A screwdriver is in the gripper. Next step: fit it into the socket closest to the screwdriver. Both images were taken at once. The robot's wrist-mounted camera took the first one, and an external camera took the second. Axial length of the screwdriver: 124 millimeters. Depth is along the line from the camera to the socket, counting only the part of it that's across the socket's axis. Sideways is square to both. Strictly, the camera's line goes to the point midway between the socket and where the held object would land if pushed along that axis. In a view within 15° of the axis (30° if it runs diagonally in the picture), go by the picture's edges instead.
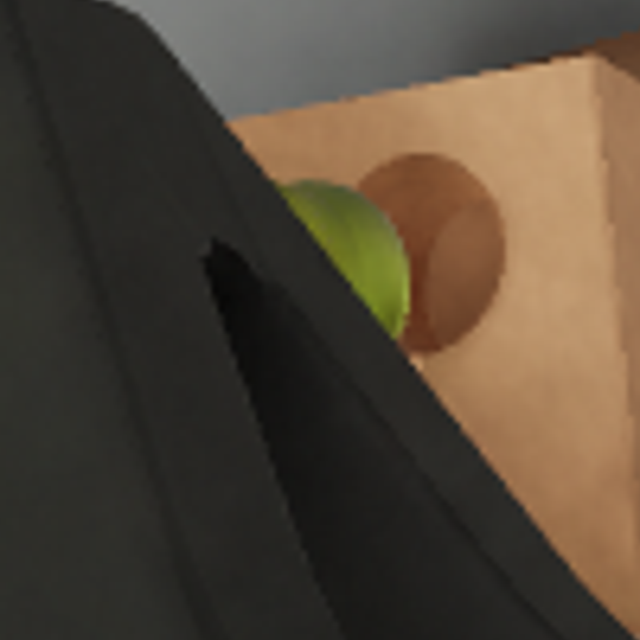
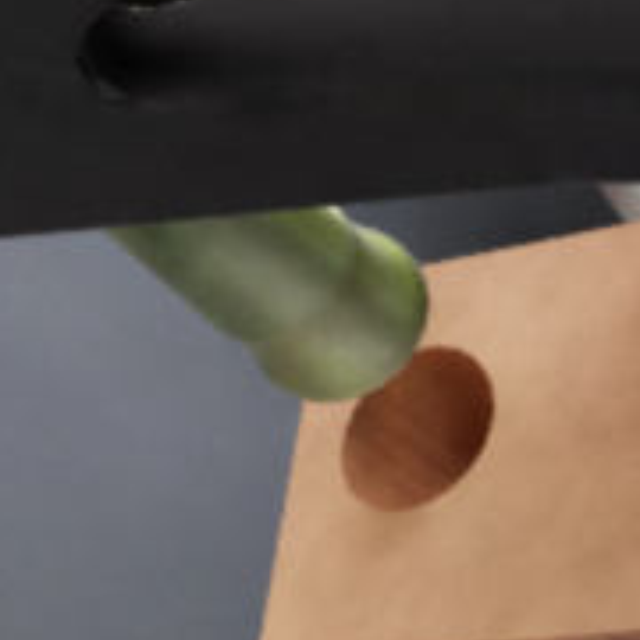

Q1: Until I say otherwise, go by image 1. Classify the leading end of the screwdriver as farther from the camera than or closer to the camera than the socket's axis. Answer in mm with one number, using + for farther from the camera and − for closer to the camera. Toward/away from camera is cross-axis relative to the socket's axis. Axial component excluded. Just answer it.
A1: -2.1
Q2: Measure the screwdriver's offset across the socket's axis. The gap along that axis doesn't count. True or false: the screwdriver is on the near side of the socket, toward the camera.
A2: True
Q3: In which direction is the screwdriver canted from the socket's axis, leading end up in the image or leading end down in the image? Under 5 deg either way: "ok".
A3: ok
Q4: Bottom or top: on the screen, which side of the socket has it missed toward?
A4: bottom
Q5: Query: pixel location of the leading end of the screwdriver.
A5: (335, 293)
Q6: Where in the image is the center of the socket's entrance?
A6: (415, 253)
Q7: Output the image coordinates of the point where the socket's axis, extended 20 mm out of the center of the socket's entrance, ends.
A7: (250, 189)
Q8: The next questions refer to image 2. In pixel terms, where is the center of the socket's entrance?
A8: (416, 430)
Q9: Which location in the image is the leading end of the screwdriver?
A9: (363, 333)
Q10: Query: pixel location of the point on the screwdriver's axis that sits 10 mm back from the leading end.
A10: (263, 252)
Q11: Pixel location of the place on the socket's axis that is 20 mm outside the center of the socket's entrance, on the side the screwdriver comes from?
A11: (218, 283)
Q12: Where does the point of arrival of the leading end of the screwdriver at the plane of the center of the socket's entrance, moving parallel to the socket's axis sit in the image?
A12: (470, 416)
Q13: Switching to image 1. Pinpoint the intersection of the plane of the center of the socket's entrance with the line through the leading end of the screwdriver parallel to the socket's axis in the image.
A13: (426, 324)
